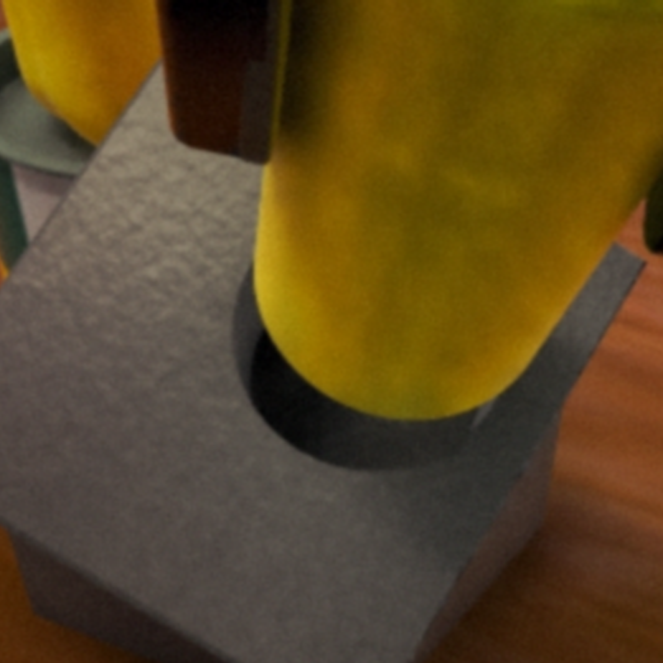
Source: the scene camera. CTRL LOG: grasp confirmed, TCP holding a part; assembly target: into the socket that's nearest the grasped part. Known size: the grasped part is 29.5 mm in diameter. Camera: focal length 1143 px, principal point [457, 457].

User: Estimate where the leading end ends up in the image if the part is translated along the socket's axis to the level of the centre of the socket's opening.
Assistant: [395, 325]
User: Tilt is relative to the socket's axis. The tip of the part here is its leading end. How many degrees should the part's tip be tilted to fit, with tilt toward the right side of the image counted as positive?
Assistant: 6°
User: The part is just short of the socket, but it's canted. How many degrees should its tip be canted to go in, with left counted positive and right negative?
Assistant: -6°
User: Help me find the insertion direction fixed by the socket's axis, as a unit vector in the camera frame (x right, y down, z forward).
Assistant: [-0.11, 0.13, 0.99]
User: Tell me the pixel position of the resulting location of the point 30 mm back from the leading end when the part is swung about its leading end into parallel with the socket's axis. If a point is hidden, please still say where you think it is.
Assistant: [429, 167]
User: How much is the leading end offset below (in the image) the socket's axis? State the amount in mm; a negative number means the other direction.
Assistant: -1
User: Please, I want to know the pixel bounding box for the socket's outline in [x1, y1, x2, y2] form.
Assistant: [232, 198, 511, 470]
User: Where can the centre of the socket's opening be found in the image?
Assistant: [373, 332]
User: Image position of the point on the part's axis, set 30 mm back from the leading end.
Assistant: [474, 100]
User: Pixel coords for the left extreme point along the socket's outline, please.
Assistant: [231, 329]
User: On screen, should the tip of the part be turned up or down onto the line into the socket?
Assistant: up
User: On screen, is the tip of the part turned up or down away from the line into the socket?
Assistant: down
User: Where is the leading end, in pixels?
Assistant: [404, 281]
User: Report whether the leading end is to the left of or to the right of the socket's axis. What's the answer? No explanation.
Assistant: right
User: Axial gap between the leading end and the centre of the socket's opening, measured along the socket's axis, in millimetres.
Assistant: Hard to tell from nearly end-on: about 7 to 21 mm. A side view would help.
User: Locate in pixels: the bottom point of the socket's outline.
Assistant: [372, 471]
